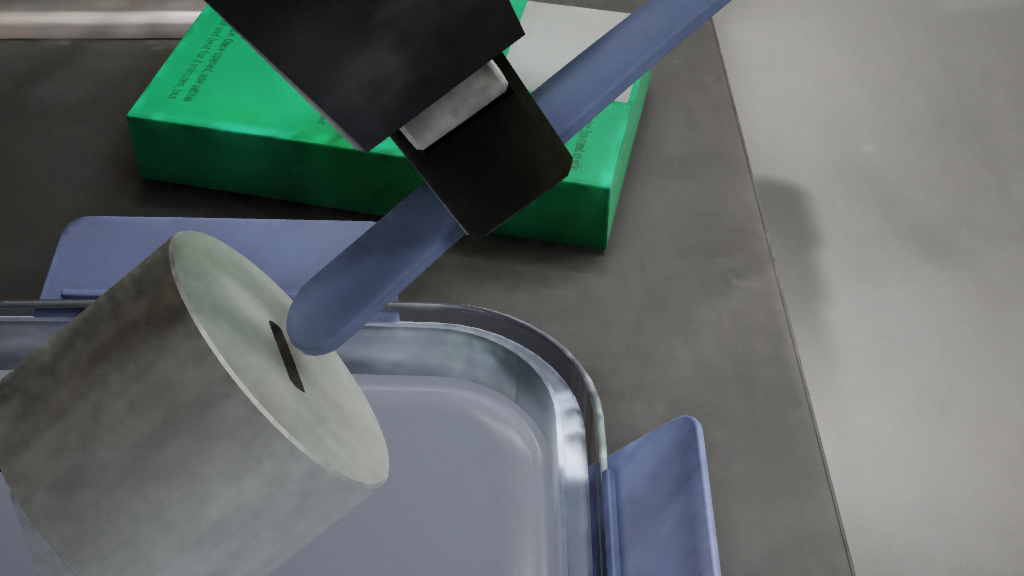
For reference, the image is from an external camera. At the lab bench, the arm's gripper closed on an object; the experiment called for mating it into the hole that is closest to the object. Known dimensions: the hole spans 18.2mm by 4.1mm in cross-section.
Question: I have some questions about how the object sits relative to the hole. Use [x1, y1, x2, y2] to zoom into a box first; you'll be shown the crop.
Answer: [220, 150, 480, 410]
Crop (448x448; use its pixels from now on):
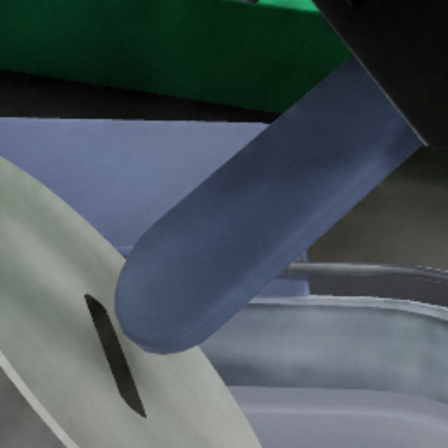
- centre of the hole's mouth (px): (114, 353)
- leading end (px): (123, 329)
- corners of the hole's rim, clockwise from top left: (80, 287), (106, 307), (149, 421), (123, 402)
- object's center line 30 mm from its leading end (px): (350, 137)
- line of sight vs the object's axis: 77 degrees
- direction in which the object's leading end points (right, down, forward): [-0.76, 0.64, 0.08]
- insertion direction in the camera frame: [-0.78, 0.62, 0.13]
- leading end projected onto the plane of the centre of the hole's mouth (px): (104, 345)
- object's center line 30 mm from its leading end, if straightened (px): (353, 144)

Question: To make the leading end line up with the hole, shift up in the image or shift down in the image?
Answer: down

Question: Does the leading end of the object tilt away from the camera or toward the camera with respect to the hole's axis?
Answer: toward

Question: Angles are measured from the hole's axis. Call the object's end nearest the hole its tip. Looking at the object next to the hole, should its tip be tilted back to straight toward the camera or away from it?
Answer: Its tip should be tilted back away from the camera.

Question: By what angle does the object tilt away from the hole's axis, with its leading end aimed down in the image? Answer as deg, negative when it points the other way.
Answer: 1
